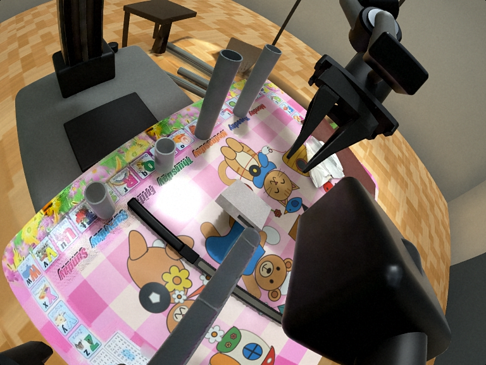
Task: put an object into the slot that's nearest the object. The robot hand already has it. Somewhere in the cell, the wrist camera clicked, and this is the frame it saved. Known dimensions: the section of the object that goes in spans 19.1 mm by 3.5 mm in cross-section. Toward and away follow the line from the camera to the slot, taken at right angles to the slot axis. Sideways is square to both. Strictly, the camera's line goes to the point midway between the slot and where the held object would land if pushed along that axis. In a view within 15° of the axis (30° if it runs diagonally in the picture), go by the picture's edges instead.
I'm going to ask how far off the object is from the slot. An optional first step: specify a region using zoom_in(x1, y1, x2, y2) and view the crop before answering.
zoom_in(210, 190, 310, 290)
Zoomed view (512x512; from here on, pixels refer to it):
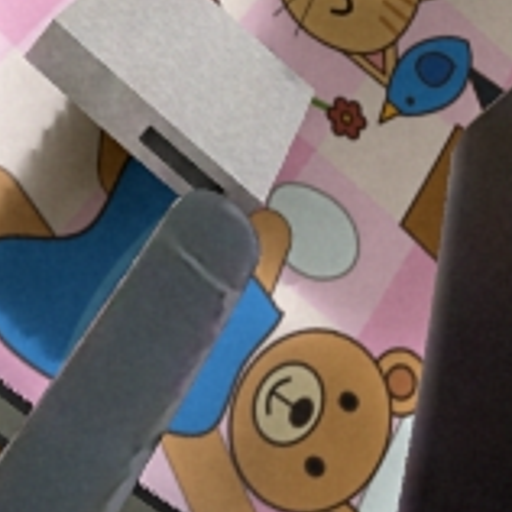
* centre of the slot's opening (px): (183, 166)
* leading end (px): (231, 209)
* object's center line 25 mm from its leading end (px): (175, 302)
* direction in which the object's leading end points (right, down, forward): [0.42, -0.47, 0.78]
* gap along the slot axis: 3.0 mm
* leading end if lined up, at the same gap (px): (178, 174)
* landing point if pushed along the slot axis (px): (236, 201)
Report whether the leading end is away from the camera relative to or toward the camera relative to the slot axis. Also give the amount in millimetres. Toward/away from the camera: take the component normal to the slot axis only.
away, 0.9 mm
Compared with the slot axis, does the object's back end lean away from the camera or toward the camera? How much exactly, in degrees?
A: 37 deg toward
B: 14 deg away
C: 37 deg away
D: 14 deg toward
B
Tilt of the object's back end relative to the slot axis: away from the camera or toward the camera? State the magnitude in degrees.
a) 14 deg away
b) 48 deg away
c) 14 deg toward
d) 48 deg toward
a
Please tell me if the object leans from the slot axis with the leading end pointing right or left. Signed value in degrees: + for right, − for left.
2
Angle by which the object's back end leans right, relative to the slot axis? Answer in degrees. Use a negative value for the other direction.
-2
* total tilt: 14 deg
